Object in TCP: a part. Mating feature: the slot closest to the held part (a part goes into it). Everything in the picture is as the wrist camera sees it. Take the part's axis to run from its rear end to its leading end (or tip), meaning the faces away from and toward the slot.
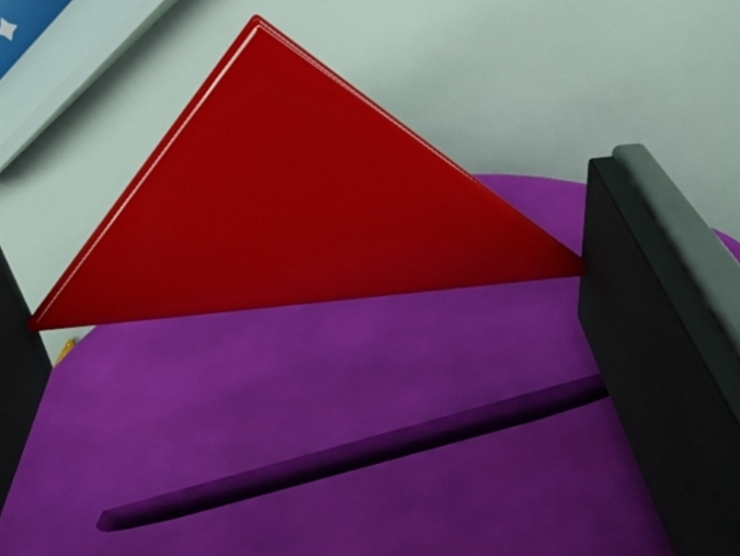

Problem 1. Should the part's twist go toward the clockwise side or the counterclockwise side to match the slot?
counterclockwise
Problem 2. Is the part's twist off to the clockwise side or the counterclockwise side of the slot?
clockwise
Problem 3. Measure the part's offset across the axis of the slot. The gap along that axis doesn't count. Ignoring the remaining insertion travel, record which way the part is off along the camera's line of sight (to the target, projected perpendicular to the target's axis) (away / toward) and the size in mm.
Away, 7.8 mm
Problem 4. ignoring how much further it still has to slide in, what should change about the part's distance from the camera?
make it closer
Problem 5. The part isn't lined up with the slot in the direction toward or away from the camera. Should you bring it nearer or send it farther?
Nearer
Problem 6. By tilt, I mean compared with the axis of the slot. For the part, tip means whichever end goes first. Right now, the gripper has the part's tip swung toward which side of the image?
Left
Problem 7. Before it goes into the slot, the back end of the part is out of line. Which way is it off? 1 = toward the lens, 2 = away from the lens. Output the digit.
2
